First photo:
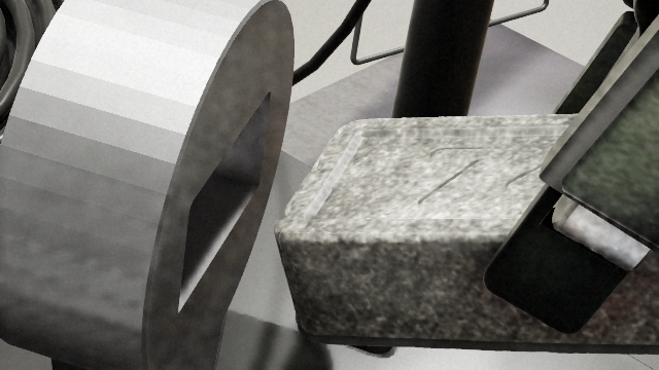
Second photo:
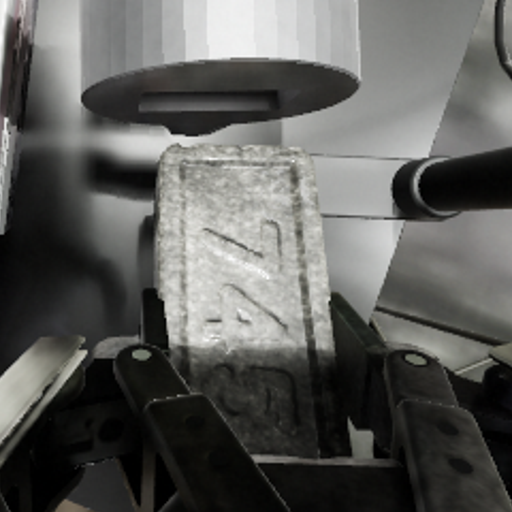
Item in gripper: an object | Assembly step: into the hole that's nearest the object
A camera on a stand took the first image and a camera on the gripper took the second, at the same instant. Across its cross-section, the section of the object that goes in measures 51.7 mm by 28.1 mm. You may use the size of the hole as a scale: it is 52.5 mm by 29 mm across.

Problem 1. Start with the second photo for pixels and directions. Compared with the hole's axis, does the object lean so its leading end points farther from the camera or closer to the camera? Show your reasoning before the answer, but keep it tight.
If it were straight, the object would be seen about 83° from end-on
It's seen about 62° from end-on
Its tail end leans 83 - 62 = 21° closer to the camera, so its leading end points farther from the camera
=> Farther
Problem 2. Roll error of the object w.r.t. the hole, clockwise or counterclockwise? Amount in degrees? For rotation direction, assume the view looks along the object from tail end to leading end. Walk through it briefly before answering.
Across its leading end, its midline runs from [165, 159] to [290, 160]
Matched to the hole, that would run from [165, 158] to [290, 161]
So it's rolled about 1° counterclockwise
=> 1° counterclockwise
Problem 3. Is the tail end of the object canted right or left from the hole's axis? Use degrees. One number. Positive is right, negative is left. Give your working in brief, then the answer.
Leading end at [227, 160]
50 mm back along its center line: [237, 301]
If it were straight, that would be at [231, 304]
The difference has a component of 4.4 px right
At about 3.1 px/mm, that's 4.4 / 3.1 = 1.4 mm
Its tail end leans asin(1.4 / 50) = 2° that way, so its leading end points left
=> 2
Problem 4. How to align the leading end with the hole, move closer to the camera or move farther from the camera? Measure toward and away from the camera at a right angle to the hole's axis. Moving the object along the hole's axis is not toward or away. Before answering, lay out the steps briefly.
The second photo: leading end at [227, 160], hole at [215, 101]
The first photo: leading end at [313, 226], hole at [227, 195]
Let g be the gap along the axis, d the offset away from the second photo's camera, and s the offset to the right in the second photo
s ≈ 3.9 mm
In the second photo it looks 20.5 mm out along the axis: 0.97 g + 0.23 d = 20.5
In the first photo it looks 1.1 mm across the axis (down is positive): 0.67 d - 0.74 s = 1.1
Solving: g = 19.7 mm, d = 5.9 mm
=> Closer
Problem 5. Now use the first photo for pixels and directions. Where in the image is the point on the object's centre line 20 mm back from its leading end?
[396, 226]
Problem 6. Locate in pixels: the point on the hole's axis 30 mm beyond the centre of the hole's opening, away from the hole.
[354, 233]
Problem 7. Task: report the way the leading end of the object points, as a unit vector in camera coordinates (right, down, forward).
[-0.92, 0.02, 0.39]
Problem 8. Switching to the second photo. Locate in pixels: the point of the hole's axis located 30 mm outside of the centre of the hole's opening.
[217, 188]
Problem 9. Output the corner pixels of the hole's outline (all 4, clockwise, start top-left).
[139, 92], [304, 89], [279, 109], [138, 111]
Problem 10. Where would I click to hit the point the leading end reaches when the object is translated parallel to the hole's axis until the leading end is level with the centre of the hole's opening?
[226, 104]
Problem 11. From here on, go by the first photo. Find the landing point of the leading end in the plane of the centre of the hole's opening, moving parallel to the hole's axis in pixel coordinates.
[232, 202]
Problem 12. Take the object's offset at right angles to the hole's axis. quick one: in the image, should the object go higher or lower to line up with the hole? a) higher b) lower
a
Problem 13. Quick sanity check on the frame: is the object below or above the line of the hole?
Below
